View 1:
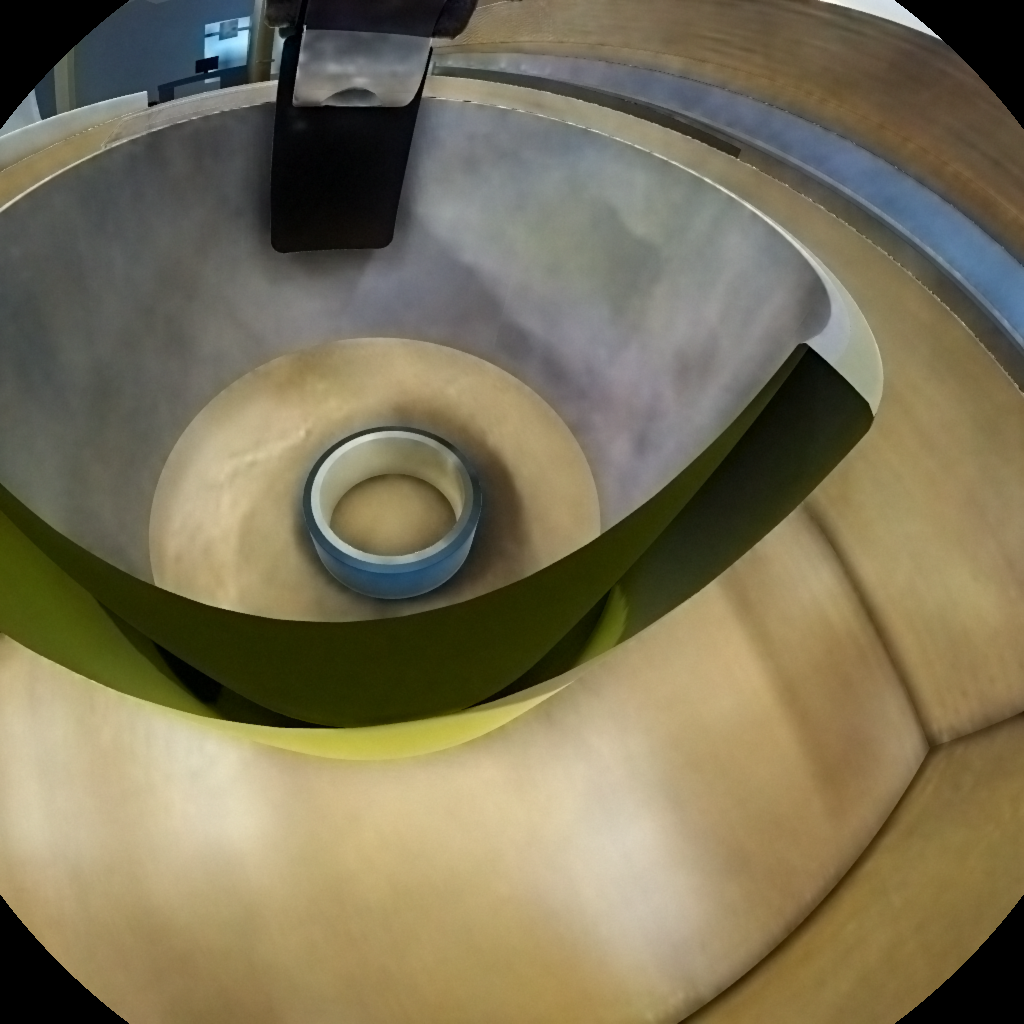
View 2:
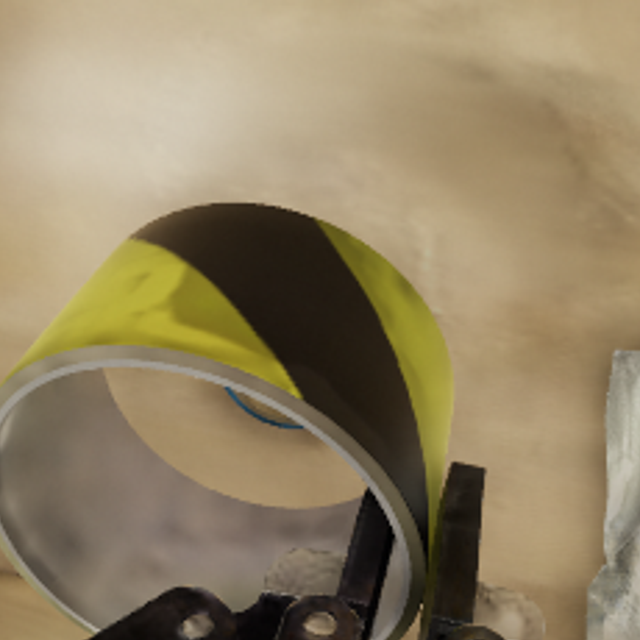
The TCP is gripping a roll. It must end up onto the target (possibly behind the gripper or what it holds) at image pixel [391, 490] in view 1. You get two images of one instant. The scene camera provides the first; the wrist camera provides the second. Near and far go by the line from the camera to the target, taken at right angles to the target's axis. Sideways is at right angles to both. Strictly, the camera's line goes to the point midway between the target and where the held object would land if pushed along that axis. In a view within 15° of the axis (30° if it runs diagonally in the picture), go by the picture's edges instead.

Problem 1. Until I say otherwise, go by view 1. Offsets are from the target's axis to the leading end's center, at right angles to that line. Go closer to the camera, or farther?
Farther.

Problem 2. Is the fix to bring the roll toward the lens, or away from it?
Away from the lens, 4 mm.

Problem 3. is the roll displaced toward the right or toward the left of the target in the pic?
toward the left

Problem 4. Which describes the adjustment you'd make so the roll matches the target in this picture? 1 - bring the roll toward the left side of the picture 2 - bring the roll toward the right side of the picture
2

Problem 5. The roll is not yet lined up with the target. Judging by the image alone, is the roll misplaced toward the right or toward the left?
Toward the left
